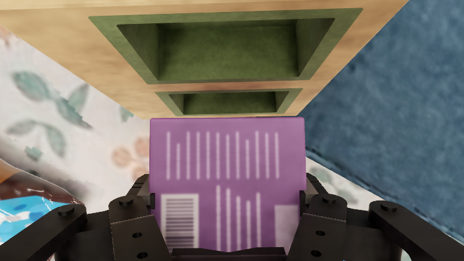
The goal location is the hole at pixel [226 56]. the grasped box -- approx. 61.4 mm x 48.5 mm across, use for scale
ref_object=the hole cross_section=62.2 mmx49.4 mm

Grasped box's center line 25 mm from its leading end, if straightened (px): [227, 177]
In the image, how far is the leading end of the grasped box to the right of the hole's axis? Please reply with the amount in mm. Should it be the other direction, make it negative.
-0.9
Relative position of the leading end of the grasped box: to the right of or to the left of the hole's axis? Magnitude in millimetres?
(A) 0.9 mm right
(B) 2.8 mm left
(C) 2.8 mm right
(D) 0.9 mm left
D
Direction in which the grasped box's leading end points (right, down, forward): [-0.01, -1.00, 0.09]
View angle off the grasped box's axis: 83 degrees
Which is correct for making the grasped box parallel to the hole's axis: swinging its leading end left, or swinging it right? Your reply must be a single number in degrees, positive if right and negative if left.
-1
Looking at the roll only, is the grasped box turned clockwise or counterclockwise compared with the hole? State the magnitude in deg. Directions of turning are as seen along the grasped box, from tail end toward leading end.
2 degrees clockwise
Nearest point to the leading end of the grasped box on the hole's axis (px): [227, 105]
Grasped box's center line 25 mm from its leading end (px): [226, 177]
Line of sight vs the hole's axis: 67 degrees
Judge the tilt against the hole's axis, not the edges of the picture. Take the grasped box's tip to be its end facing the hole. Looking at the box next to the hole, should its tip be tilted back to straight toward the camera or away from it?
Its tip should be tilted back away from the camera.
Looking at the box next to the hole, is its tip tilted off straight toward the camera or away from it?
Its tip is tilted off toward the camera.
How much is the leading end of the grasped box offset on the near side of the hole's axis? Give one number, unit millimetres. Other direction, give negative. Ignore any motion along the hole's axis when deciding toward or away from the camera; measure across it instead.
-37.4
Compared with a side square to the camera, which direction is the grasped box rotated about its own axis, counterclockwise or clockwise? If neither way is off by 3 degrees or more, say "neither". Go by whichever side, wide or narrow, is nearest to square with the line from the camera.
neither
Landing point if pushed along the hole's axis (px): [225, 87]
